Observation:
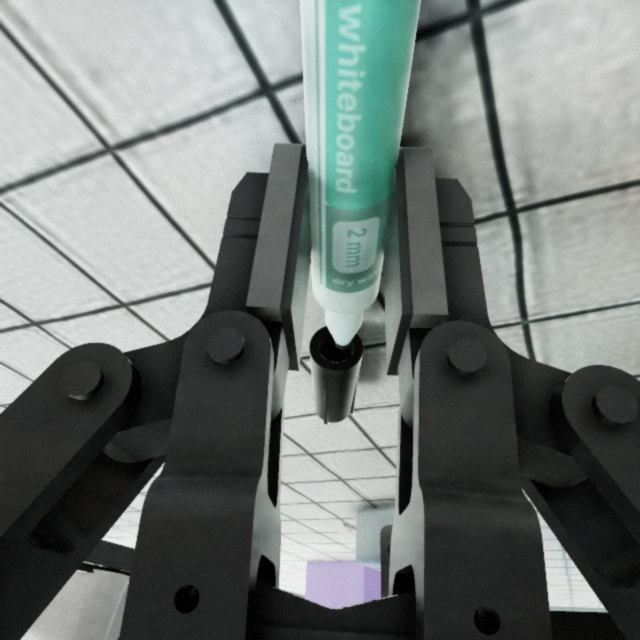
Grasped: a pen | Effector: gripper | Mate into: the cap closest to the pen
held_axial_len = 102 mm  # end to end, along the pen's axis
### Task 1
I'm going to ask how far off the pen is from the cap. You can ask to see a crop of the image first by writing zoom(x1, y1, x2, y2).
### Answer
zoom(290, 280, 410, 400)
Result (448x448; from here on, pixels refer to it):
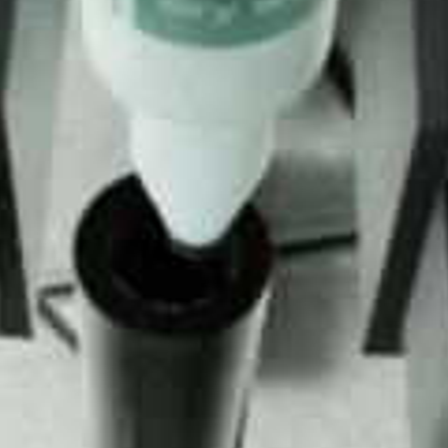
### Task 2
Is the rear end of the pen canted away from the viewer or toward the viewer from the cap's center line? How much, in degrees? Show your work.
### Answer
Leading end at [195, 238]
20 mm back along its center line: [203, 91]
If it were straight, that would be at [207, 87]
The difference has a component of 3.9 px toward the viewer
At about 11.91 px/mm, that's 3.9 / 11.91 = 0.3 mm
Its rear end leans asin(0.3 / 20) = 1° that way, so its leading end points away from the viewer
=> 1 deg toward
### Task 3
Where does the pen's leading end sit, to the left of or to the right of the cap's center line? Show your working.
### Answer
Leading end at [195, 238], cap at [173, 248]
Gap along the axis ≈ 2.2 mm
Pushed straight in, it lands at [194, 253]
Its miss has a component of 21.7 px to the right
Scale that way ≈ 12.79 px/mm
Offset = 21.7 / 12.79 = 1.7 mm
=> Right
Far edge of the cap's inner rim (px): [177, 193]
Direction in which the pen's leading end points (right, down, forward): [0.01, 0.54, 0.84]
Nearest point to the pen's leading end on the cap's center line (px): [174, 234]
